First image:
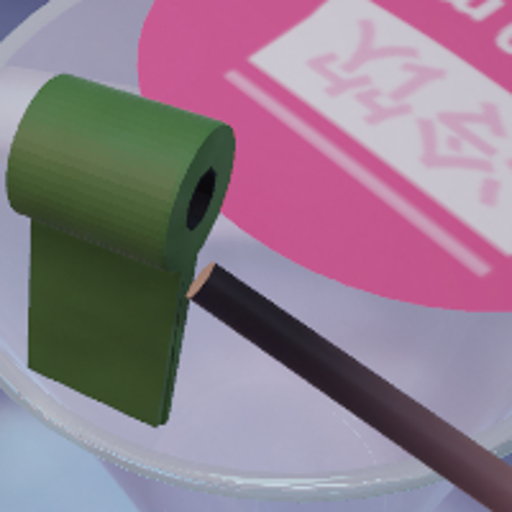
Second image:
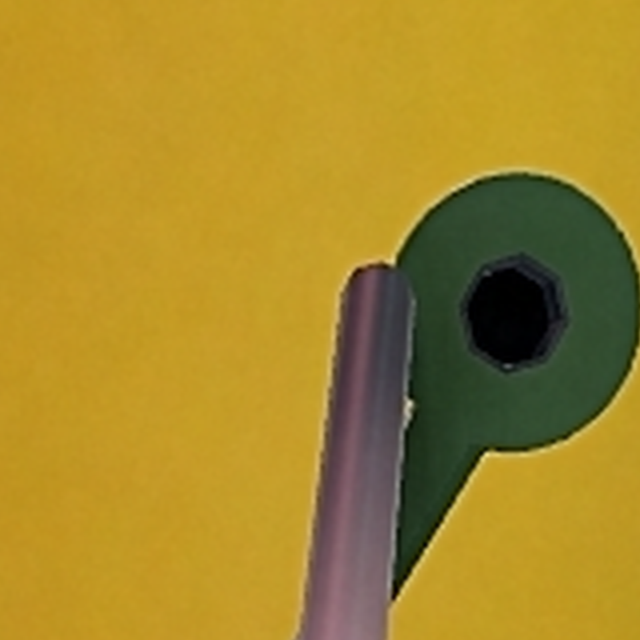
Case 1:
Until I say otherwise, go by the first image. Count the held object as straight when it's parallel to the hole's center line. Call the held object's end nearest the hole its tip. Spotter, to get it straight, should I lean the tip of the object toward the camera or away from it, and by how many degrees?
Away from the camera, 27°

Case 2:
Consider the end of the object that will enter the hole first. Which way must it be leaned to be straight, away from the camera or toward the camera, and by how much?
Away from the camera, 27°

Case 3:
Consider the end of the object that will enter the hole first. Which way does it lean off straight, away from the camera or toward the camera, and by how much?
Toward the camera, 27°

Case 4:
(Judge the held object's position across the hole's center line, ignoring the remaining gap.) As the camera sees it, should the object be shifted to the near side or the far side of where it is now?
the far side

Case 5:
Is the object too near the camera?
Yes

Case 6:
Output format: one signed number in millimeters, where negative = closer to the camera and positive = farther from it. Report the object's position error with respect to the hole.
-4.5

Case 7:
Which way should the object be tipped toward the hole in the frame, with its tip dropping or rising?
dropping

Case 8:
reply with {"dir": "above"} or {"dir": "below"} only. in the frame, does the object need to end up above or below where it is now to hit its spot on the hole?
{"dir": "above"}

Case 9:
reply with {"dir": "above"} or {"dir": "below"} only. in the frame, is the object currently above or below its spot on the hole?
{"dir": "below"}
